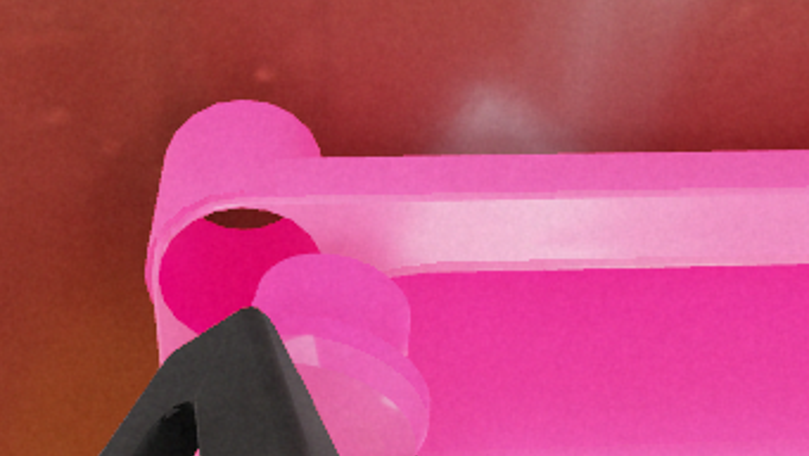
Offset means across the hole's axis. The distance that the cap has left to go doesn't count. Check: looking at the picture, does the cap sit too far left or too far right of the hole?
Too far right
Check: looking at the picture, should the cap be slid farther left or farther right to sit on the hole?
Farther left
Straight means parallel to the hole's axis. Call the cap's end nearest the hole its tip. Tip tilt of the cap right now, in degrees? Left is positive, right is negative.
-15°
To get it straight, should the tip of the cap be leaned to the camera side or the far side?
Lean it 11° to the far side.
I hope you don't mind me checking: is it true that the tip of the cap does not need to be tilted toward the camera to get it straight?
Yes
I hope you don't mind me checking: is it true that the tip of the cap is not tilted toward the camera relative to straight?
No
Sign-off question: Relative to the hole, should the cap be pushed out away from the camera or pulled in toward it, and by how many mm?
In toward the camera, 2.9 mm
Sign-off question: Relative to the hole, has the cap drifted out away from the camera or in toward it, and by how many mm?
Out away from the camera, 2.9 mm
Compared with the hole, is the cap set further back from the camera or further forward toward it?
Further back
